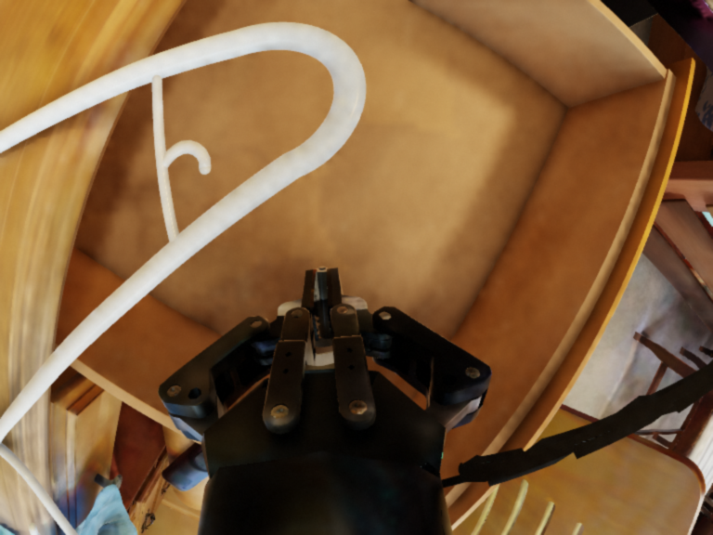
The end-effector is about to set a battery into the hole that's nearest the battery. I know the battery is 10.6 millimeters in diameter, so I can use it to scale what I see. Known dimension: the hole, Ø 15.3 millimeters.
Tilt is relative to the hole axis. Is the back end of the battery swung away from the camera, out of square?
No
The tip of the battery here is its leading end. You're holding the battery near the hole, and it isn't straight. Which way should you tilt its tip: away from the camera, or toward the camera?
toward
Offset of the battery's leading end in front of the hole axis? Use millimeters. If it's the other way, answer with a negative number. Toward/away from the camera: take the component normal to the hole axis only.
-2.1
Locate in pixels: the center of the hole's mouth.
(324, 342)
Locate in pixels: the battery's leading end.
(328, 336)
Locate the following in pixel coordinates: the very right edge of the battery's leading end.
(336, 335)
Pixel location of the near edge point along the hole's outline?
(324, 347)
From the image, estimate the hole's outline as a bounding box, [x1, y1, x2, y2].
[311, 337, 336, 347]
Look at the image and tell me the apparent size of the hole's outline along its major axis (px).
25
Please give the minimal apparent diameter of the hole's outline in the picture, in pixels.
9
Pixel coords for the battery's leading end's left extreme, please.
(319, 336)
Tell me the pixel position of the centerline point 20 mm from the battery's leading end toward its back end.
(325, 306)
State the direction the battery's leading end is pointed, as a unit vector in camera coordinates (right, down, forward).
[0.05, 0.96, 0.29]
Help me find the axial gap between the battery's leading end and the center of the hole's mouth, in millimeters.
3.0
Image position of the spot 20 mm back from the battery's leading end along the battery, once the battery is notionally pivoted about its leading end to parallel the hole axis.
(325, 304)
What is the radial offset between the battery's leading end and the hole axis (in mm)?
3.4
